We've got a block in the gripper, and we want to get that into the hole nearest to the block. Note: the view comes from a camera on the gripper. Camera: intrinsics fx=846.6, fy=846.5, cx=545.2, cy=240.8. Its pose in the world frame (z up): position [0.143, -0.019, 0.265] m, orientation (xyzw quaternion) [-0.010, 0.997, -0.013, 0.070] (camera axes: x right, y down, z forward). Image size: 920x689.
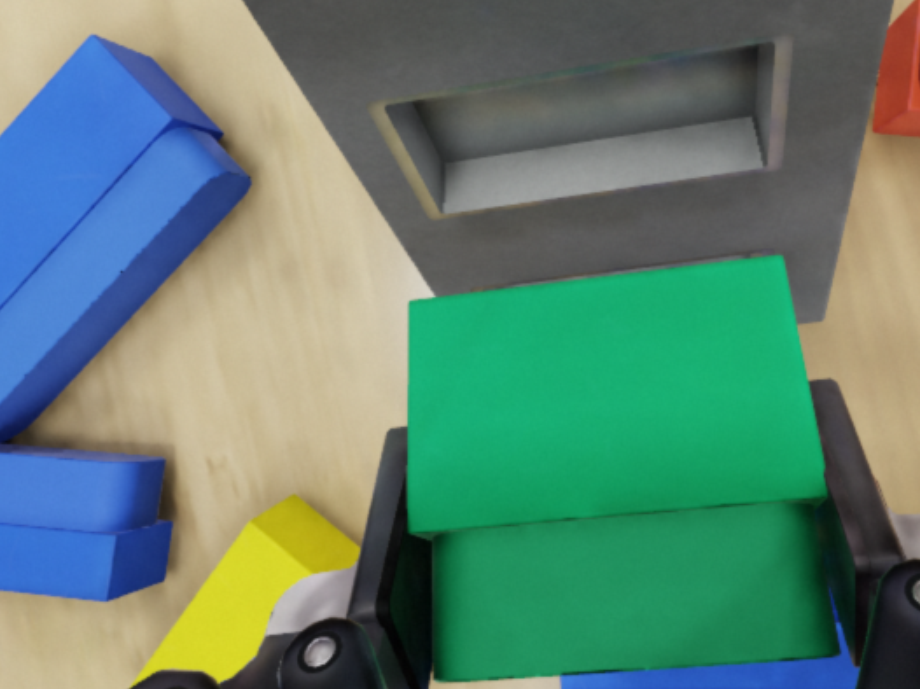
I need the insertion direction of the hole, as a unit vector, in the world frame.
[0.14, -0.86, -0.49]
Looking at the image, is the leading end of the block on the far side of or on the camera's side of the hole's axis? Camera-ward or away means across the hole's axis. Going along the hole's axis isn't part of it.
far side
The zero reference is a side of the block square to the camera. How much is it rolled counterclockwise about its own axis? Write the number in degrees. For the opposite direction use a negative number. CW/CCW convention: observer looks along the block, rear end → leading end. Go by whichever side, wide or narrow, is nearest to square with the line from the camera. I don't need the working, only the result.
4
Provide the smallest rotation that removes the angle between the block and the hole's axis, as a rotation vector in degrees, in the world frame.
[6, 1, 0]
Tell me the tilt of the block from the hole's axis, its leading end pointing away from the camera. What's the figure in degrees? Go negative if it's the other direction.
-6
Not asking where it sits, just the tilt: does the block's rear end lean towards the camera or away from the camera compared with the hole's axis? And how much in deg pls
6° away
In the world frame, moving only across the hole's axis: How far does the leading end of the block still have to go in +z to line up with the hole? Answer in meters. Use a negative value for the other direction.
0.0107
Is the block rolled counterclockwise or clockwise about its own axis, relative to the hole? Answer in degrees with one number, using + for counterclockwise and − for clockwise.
-1
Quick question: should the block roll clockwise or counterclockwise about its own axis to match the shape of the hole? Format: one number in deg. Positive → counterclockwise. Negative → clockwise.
1
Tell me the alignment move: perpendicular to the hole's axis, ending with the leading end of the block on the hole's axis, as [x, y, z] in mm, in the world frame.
[-0.8, -6.1, 10.7]
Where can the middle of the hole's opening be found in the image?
(587, 138)
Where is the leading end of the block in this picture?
(600, 309)
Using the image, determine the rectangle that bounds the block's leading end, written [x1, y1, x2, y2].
[406, 253, 783, 353]
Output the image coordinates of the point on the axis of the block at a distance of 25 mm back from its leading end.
(613, 447)
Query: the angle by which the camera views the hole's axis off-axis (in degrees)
52
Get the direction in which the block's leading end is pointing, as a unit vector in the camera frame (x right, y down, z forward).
[-0.06, -0.90, 0.42]
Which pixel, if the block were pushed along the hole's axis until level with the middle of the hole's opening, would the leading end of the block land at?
(588, 177)
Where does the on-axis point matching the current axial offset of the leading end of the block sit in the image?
(600, 276)
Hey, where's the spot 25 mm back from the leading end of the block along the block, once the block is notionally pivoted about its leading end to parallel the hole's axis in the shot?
(612, 443)
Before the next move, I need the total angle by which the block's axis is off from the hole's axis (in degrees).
6
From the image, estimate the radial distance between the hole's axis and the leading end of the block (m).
0.0124
